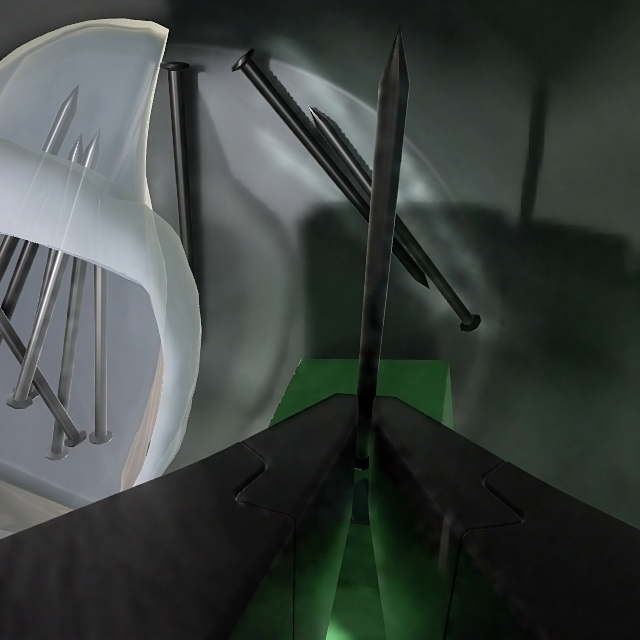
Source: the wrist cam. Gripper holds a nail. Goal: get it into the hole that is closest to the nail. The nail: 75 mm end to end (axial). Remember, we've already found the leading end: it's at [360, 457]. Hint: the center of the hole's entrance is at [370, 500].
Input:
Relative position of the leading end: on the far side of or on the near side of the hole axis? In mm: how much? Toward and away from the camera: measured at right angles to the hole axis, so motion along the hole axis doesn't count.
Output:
Far side, 0.1 mm

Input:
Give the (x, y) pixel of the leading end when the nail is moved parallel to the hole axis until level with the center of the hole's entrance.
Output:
[368, 500]

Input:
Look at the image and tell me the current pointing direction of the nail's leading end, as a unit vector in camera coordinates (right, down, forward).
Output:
[0.00, 0.73, 0.68]

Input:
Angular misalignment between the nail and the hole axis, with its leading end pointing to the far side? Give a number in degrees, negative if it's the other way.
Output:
+13

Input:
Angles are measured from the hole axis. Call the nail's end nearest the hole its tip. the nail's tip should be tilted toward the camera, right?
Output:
yes

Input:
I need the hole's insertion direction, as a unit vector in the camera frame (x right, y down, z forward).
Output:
[0.18, 0.85, 0.50]

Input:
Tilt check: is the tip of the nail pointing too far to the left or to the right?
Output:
left

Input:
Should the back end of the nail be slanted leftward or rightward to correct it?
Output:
It should be slanted leftward.

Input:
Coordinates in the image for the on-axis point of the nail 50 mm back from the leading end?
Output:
[380, 239]

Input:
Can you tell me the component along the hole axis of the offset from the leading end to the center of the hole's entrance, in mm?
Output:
12.2 mm
